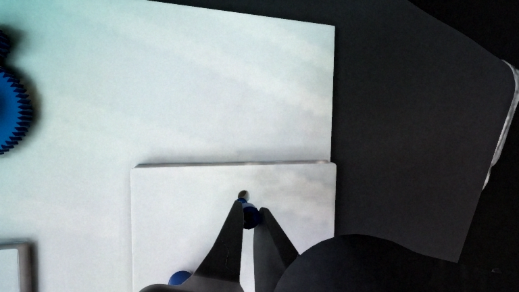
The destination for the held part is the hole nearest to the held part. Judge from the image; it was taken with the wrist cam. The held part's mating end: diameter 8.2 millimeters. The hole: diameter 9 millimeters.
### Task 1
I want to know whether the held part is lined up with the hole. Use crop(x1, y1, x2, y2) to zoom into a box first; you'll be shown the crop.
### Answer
crop(190, 150, 290, 250)
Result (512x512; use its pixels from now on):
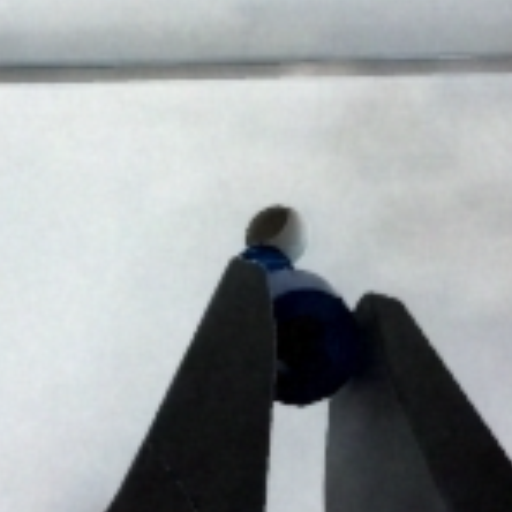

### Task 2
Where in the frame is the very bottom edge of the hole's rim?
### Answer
(278, 268)

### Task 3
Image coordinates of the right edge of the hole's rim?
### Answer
(309, 235)

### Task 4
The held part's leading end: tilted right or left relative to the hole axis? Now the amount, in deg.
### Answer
Right, 1°

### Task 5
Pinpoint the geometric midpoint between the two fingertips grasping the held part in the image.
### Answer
(286, 307)

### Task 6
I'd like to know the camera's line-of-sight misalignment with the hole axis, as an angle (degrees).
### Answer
19°

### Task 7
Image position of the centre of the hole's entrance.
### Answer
(278, 237)

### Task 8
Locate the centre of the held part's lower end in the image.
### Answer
(259, 274)

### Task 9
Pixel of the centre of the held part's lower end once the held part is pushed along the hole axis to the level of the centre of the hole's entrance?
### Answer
(238, 239)

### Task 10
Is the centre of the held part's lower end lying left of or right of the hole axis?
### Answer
Left

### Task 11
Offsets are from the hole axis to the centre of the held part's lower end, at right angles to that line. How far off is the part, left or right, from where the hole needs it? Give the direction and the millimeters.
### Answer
5.7 mm left

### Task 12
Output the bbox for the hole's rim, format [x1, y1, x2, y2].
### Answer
[246, 206, 308, 268]

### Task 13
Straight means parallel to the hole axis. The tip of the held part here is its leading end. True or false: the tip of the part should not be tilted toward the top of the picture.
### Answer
False

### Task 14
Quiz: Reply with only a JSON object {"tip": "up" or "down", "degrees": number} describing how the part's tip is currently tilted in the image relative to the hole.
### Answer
{"tip": "down", "degrees": 2}

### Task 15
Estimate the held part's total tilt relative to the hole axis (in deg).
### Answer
2°
